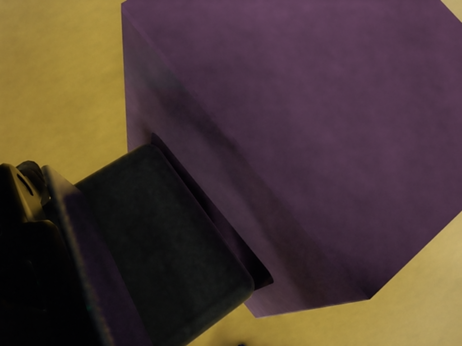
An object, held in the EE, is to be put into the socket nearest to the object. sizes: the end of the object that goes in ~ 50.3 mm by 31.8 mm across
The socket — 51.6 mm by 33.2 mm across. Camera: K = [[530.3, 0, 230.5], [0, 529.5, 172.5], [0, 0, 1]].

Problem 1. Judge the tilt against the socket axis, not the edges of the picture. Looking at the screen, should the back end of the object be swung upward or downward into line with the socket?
downward

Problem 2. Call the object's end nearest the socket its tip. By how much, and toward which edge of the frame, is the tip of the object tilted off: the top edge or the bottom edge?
4° toward the bottom edge

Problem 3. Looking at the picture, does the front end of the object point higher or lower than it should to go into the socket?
lower
